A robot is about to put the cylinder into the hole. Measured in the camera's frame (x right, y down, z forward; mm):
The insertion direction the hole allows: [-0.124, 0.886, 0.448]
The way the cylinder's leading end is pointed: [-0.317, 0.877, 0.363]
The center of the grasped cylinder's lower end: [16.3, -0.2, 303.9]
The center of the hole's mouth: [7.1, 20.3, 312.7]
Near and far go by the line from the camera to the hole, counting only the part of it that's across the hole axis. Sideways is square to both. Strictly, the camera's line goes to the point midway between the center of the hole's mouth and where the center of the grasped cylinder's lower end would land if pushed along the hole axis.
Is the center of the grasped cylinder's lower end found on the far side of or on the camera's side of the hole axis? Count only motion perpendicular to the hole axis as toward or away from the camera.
Far side
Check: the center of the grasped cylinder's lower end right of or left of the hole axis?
Right
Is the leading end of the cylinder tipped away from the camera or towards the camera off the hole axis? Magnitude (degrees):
5° towards
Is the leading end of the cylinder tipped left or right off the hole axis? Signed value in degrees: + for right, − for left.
-11
